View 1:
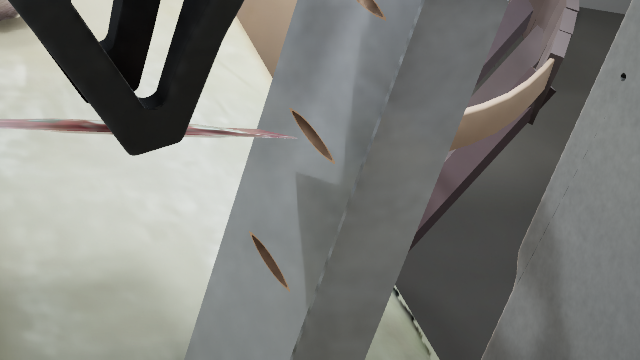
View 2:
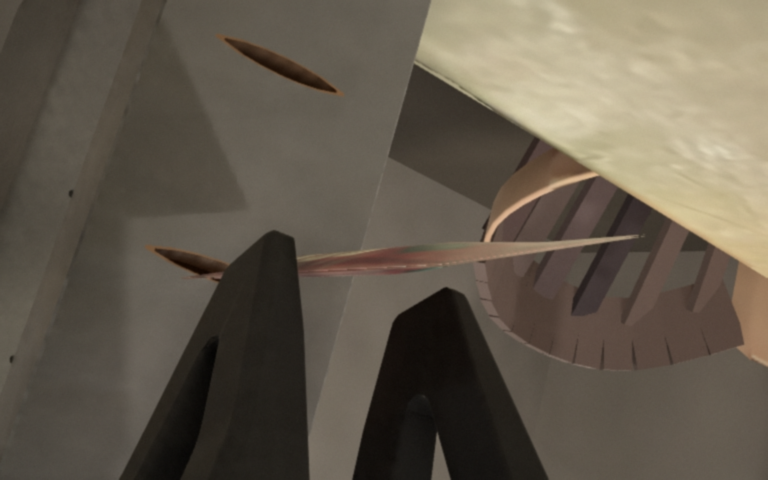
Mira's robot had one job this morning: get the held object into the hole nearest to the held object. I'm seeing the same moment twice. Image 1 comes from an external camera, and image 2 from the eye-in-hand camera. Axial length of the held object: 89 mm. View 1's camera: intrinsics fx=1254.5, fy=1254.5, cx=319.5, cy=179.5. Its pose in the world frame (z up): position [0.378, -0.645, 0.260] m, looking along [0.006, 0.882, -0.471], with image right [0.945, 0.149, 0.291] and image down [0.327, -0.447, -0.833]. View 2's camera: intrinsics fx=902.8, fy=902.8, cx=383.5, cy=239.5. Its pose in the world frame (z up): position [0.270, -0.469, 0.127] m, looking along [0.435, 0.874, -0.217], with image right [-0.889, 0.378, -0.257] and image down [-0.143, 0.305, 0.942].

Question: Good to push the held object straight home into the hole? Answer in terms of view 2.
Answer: Yes. It's lined up and straight, so slide it straight in.
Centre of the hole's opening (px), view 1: (311, 135)
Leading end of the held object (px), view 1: (278, 133)
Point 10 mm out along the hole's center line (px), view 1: (280, 134)
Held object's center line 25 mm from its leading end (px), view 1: (197, 130)
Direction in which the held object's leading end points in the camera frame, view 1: [0.85, 0.01, 0.53]
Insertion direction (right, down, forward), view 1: [0.85, 0.00, 0.52]
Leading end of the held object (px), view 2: (238, 270)
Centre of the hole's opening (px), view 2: (217, 271)
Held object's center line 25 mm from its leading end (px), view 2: (293, 266)
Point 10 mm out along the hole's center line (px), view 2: (236, 269)
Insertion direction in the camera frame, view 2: [-0.50, 0.06, 0.87]
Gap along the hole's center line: 10.7 mm
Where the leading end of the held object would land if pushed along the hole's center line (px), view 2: (218, 272)
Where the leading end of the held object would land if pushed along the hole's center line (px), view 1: (311, 134)
